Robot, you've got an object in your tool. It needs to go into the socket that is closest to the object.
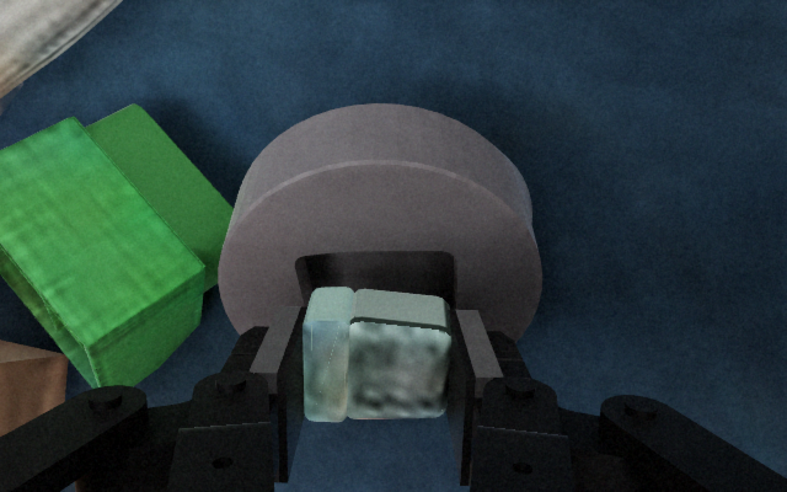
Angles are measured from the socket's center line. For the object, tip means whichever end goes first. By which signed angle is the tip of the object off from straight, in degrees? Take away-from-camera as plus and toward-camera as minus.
+21°
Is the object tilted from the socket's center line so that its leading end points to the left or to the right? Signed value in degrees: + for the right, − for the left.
0
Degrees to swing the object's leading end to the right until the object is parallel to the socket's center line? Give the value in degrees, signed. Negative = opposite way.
0
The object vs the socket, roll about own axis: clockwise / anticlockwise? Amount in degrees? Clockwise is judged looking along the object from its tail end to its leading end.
Clockwise, 8°
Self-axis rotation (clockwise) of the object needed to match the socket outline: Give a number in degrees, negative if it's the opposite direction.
-8
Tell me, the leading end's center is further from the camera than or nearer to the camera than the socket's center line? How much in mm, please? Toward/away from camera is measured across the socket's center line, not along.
Further, 6 mm
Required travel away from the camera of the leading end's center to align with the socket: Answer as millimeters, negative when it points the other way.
-6
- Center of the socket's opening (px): (380, 296)
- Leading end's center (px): (378, 333)
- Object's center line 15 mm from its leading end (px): (378, 364)
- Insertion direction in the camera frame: [0.00, -0.65, 0.76]
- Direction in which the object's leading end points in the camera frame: [-0.01, -0.32, 0.95]
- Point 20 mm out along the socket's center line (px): (379, 360)
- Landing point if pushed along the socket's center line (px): (379, 313)
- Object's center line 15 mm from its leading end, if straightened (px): (377, 383)
